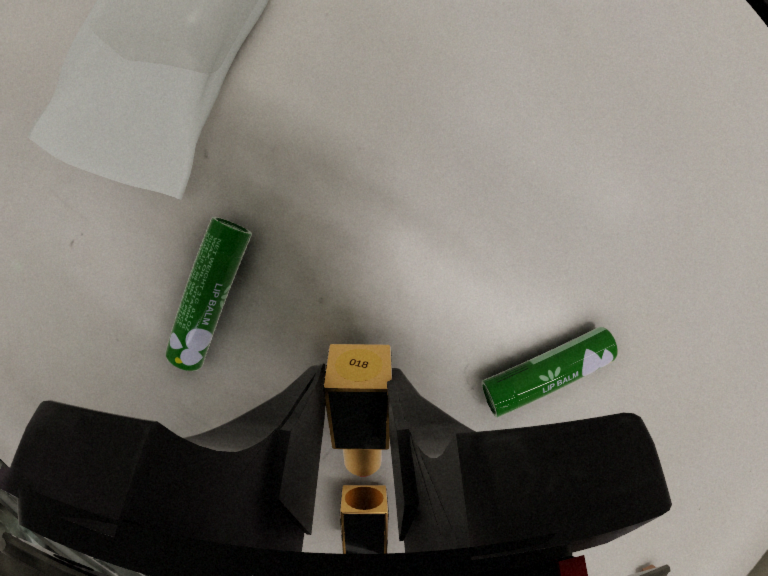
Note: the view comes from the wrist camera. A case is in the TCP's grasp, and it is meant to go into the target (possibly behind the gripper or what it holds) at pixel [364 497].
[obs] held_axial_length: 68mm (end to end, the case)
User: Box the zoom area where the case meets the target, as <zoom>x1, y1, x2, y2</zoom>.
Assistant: <zoom>220, 270, 480, 530</zoom>
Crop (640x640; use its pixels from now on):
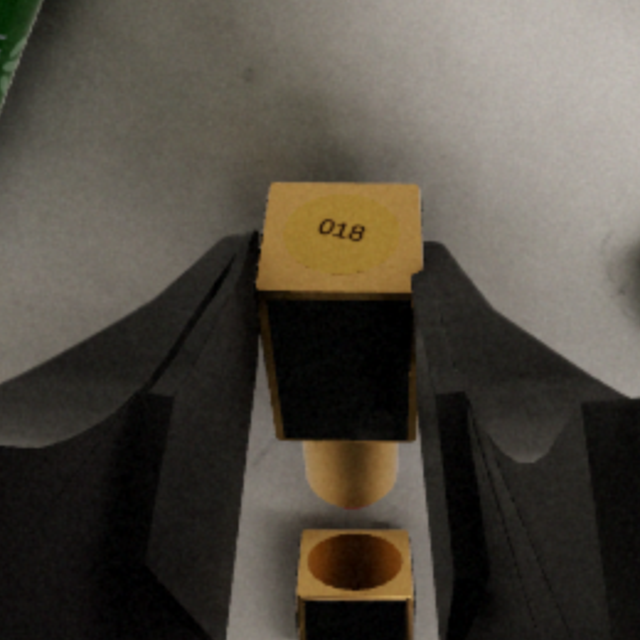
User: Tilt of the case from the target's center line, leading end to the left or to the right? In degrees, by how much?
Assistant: Right, 1.0°
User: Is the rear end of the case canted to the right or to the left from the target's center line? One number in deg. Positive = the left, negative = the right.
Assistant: 1.0
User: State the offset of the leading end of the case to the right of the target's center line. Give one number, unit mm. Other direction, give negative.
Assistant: 0
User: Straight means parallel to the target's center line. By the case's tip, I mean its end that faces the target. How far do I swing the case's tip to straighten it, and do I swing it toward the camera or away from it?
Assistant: 24.5°, toward the camera
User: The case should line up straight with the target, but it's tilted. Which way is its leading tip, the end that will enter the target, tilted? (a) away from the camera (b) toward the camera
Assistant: a
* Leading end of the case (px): (352, 483)
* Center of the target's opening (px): (354, 560)
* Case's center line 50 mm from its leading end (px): (344, 316)
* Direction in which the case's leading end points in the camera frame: [-0.02, 0.85, 0.53]
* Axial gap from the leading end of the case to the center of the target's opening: 20 mm
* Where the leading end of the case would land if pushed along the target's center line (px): (353, 562)
